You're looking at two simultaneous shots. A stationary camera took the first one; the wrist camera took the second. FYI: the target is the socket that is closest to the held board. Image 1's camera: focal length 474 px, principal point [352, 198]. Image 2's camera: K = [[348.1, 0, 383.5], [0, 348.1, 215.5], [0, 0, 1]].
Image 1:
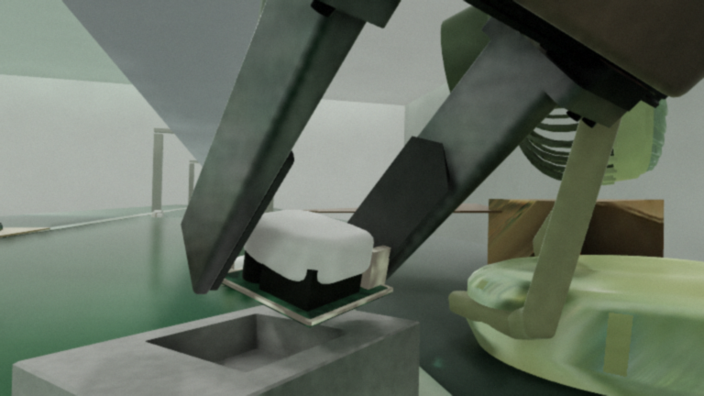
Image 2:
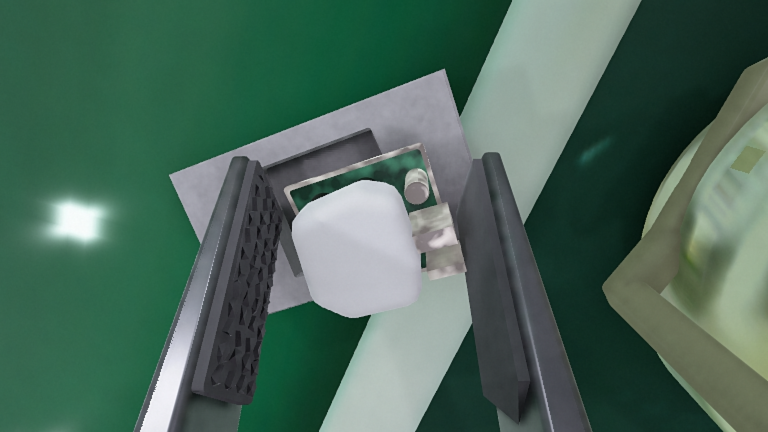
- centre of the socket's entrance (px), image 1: [254, 336]
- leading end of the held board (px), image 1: [307, 286]
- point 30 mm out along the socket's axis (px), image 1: [257, 232]
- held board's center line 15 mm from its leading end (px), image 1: [314, 239]
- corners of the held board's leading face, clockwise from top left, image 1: [210, 279], [306, 257], [396, 292], [309, 329]
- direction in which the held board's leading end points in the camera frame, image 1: [-0.15, 0.97, 0.17]
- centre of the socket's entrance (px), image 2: [332, 205]
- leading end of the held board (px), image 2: [376, 223]
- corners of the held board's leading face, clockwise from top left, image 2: [284, 186], [428, 138], [464, 258], [336, 291]
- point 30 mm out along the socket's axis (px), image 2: [306, 226]
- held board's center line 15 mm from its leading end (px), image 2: [371, 249]
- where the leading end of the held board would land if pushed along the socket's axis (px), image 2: [380, 214]
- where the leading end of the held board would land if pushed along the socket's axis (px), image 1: [306, 330]
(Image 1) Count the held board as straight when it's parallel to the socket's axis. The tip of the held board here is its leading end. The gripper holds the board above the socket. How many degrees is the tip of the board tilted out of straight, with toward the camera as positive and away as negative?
-12°
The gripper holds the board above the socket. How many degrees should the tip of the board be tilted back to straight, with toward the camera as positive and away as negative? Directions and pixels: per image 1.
+12°
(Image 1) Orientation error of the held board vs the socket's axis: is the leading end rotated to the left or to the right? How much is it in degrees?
6° left
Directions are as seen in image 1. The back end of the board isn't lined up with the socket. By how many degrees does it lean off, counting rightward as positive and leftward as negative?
+6°
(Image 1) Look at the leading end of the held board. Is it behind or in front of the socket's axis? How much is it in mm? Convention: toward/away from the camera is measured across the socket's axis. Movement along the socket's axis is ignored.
5 mm behind
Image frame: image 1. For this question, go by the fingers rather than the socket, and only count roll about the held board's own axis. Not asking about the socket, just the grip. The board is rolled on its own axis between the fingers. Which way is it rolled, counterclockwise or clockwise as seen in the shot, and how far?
Counterclockwise, 19°
